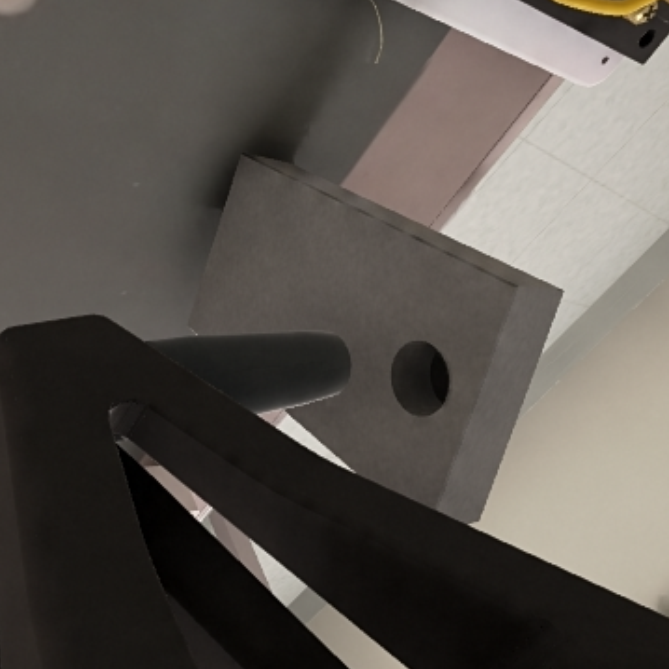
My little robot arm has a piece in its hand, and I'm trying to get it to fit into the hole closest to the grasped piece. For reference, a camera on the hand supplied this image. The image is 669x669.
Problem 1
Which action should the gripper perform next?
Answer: Tilt the piece's rear end 3° toward the top of the picture and 3° to the far side, pivoting on its leading end. Shift the piece 3.3 mm toward the bottom of the picture and 1.9 mm to the near side. Then slide it straight in.
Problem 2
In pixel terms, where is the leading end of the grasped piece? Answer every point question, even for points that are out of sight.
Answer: (334, 362)
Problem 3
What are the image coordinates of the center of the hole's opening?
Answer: (419, 378)
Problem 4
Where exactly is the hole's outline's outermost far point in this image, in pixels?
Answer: (390, 379)
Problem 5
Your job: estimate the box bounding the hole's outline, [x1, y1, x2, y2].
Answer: [390, 340, 449, 416]
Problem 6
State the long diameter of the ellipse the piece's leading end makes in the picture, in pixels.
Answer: 58 px
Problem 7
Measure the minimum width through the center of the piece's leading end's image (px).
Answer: 42 px
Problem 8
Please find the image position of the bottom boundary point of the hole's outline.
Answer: (421, 416)
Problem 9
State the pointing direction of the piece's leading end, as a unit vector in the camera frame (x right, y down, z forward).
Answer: [0.66, 0.12, 0.74]
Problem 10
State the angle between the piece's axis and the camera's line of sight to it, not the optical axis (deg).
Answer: 41°
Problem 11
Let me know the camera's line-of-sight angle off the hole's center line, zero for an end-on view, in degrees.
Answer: 38°
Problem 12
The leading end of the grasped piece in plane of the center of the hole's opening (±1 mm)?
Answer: No
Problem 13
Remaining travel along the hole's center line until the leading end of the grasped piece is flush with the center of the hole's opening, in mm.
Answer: 20.8 mm
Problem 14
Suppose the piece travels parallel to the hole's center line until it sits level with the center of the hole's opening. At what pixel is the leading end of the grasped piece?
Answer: (409, 360)
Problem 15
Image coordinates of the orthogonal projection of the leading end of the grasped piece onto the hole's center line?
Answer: (343, 382)
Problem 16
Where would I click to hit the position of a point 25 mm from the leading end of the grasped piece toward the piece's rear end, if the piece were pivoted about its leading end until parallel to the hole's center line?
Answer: (218, 366)
